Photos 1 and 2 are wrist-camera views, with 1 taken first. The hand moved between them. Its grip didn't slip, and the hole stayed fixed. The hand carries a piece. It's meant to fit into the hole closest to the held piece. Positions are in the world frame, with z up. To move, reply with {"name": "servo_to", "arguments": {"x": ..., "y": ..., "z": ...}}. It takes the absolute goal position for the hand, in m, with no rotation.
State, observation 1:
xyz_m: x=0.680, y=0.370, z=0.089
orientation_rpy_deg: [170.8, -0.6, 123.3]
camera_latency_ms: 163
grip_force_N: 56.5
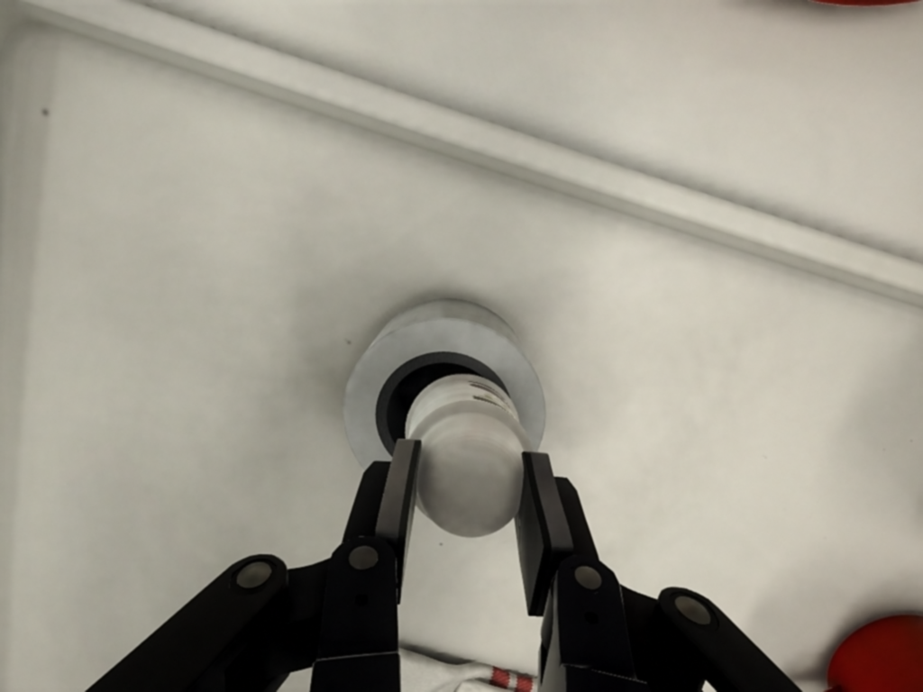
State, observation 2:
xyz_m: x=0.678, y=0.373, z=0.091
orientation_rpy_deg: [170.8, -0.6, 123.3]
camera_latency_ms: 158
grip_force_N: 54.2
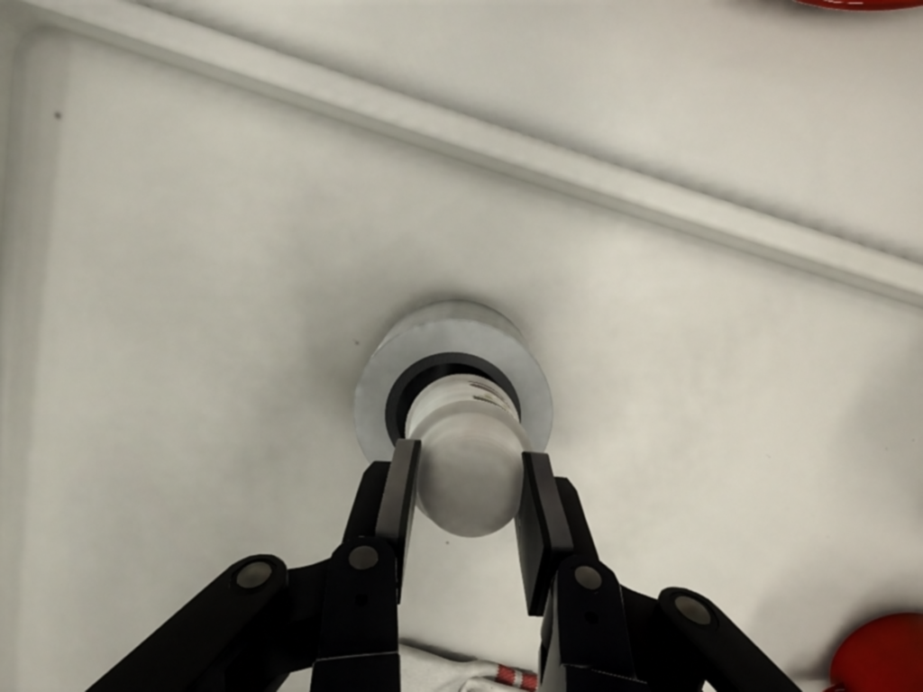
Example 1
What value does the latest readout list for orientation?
[170.8, -0.6, 123.3]

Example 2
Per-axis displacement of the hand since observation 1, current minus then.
x=-0.002, y=0.003, z=0.002
